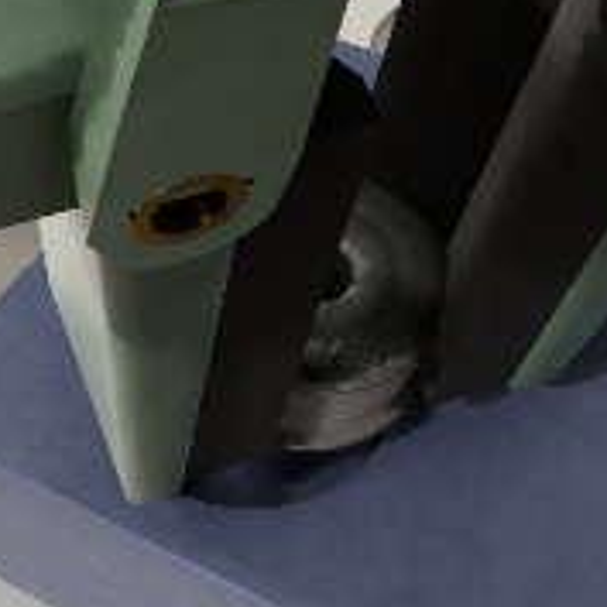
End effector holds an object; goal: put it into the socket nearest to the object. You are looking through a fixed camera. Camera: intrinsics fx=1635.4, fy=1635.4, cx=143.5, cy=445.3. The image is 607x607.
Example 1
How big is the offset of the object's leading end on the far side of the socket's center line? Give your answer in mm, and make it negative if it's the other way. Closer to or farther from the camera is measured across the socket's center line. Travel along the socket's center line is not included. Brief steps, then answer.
Leading end at [302, 342], socket at [248, 393]
Gap along the axis ≈ 4.5 mm
Pushed straight in, it lands at [299, 375]
Its miss has a component of 19.8 px farther from the camera
Scale that way ≈ 8.6 px/mm
Offset = 19.8 / 8.6 = 2.3 mm
=> 2.3

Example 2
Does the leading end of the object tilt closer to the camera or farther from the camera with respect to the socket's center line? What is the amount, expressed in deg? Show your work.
If it were straight, the object would be seen about 42° from end-on
It's seen about 31° from end-on
Its tail end leans 42 - 31 = 11° closer to the camera, so its leading end points farther from the camera
=> 11° farther

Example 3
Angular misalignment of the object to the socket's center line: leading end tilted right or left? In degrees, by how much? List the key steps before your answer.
Leading end at [302, 342]
10 mm back along its center line: [315, 280]
If it were straight, that would be at [307, 261]
The difference has a component of 8.6 px right
At about 12.23 px/mm, that's 8.6 / 12.23 = 0.7 mm
Its tail end leans asin(0.7 / 10) = 4° that way, so its leading end points left
=> 4° left
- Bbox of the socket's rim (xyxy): [107, 290, 389, 507]
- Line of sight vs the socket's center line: 40°
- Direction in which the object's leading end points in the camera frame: [-0.02, 0.45, 0.89]
